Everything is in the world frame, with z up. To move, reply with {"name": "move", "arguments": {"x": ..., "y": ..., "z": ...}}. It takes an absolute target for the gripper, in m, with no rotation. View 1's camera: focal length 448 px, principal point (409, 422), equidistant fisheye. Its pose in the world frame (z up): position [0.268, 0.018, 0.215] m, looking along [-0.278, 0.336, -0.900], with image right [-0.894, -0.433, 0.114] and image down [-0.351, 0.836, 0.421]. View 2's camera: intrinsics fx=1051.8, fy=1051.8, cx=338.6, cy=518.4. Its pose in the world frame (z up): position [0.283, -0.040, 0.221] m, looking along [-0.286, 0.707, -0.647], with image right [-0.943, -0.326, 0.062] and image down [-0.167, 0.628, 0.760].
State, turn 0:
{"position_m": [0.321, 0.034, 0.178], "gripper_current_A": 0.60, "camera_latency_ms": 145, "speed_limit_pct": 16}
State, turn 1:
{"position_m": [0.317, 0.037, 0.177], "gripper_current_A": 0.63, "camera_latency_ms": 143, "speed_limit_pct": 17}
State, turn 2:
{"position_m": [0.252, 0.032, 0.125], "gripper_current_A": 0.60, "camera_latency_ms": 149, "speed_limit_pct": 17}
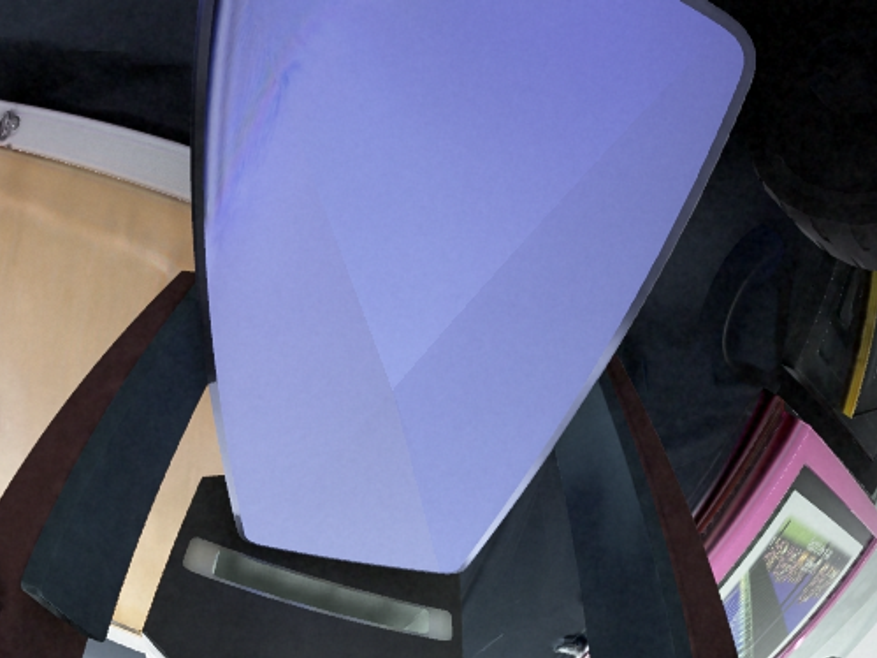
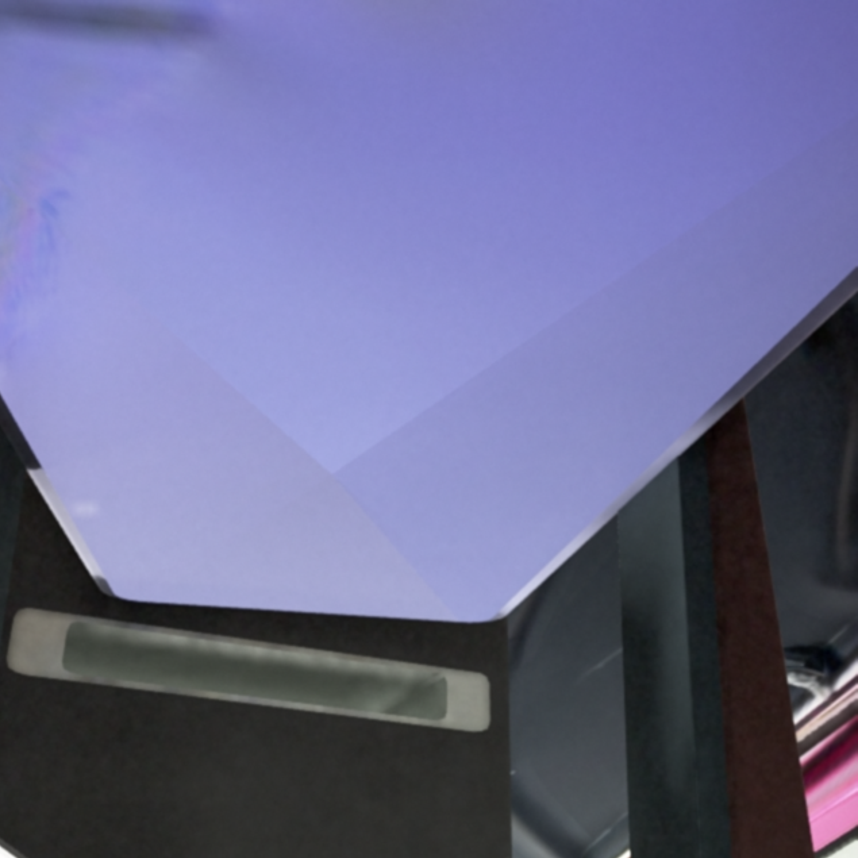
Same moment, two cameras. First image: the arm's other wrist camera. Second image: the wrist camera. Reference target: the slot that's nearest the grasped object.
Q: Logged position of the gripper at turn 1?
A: [0.317, 0.037, 0.177]
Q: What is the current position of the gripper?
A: [0.252, 0.032, 0.125]
